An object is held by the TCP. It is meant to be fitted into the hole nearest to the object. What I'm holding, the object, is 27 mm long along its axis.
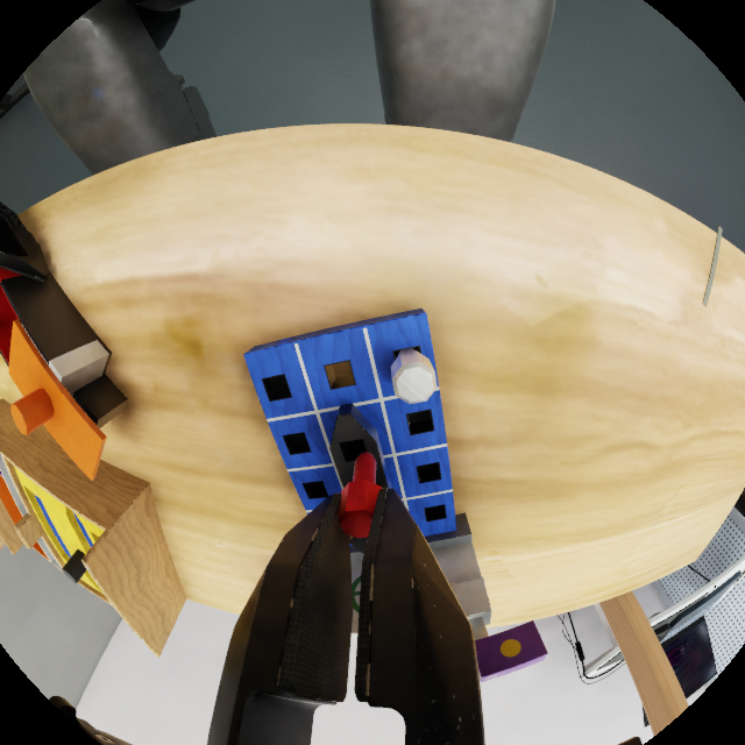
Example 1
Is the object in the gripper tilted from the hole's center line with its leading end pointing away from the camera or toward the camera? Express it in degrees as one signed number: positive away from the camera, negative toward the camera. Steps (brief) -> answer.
Leading end at [366, 456]
20 mm back along its center line: [362, 506]
If it were straight, that would be at [362, 501]
The difference has a component of 5.5 px away from the camera
At about 2.76 px/mm, that's 5.5 / 2.76 = 2.0 mm
Its tail end leans asin(2.0 / 20) = 6° that way, so its leading end points toward the camera
So: -6
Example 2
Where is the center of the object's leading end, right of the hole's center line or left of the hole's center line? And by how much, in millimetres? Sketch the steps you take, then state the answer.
Leading end at [366, 456], hole at [354, 450]
Gap along the axis ≈ 2.9 mm
Pushed straight in, it lands at [366, 451]
Its miss has a component of 12.6 px right
Scale that way ≈ 3.2 px/mm
Offset = 12.6 / 3.2 = 3.9 mm
So: right, 3.9 mm
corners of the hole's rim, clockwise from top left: [339, 442], [363, 438], [368, 458], [345, 462]
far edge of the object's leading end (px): [365, 462]
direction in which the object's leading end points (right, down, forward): [0.04, -0.43, 0.90]
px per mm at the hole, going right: 3.2
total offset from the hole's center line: 3.9 mm
